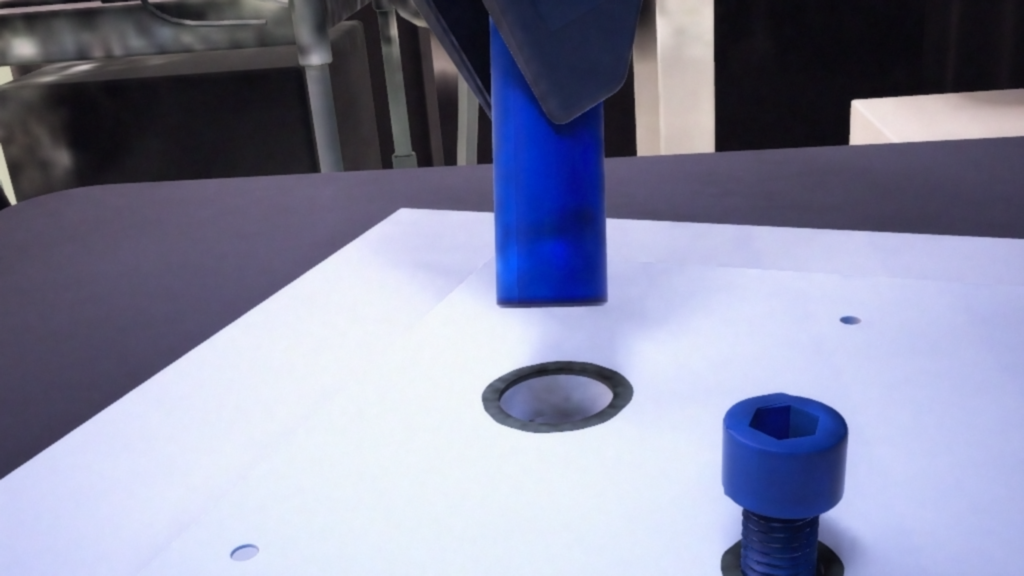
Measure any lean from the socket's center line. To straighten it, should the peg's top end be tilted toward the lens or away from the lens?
Toward the lens, 23 degrees.
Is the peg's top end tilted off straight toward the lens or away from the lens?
Away from the lens, 23 degrees.
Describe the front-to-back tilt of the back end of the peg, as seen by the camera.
Leaning away from the camera
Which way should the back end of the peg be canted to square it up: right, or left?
It should be canted left.
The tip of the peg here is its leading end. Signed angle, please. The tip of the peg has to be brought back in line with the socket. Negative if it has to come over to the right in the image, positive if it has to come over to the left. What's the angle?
-3°
